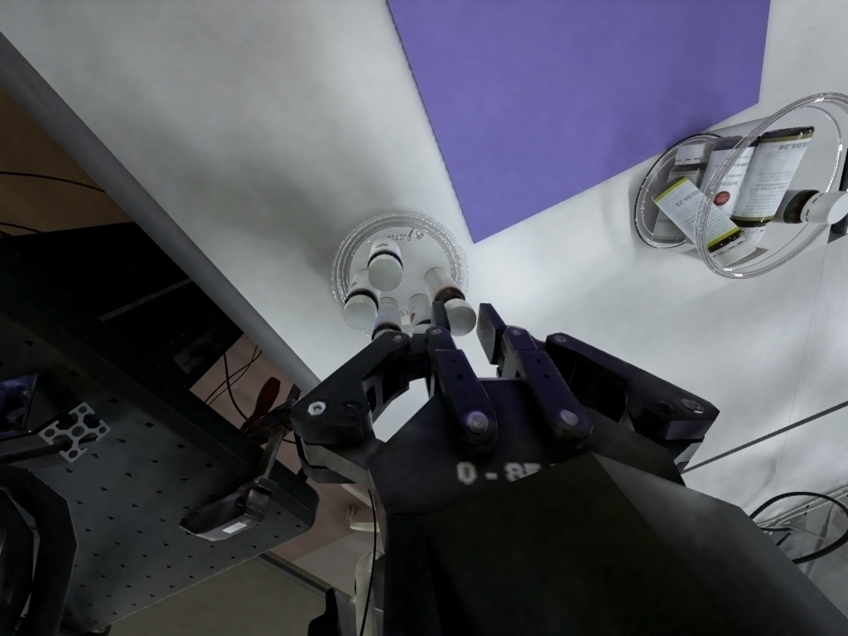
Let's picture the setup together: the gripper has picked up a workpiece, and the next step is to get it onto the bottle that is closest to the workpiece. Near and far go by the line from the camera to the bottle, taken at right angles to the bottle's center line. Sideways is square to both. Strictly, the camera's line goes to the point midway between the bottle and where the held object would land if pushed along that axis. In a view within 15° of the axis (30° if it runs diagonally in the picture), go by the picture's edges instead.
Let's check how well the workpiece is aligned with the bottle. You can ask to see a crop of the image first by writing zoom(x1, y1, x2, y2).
zoom(400, 250, 500, 350)
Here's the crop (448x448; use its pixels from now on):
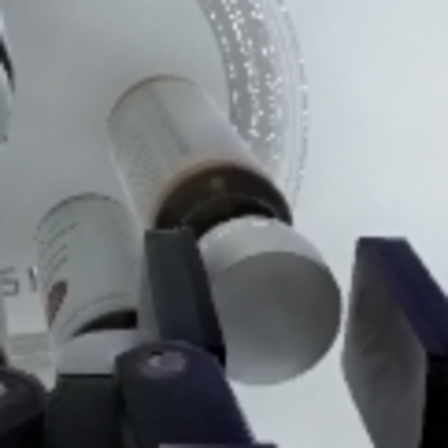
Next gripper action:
Shift the workpiece 2 mm away from the viewer. Then guide it straight on.
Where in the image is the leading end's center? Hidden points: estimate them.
(247, 280)
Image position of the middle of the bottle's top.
(235, 259)
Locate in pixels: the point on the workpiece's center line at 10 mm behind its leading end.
(263, 310)
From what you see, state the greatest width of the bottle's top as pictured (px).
117
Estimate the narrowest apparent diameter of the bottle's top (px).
102
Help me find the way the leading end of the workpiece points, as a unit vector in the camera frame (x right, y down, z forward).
[-0.12, -0.43, 0.90]
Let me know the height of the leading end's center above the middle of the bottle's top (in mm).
12
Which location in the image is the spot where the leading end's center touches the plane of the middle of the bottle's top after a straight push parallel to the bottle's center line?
(229, 248)
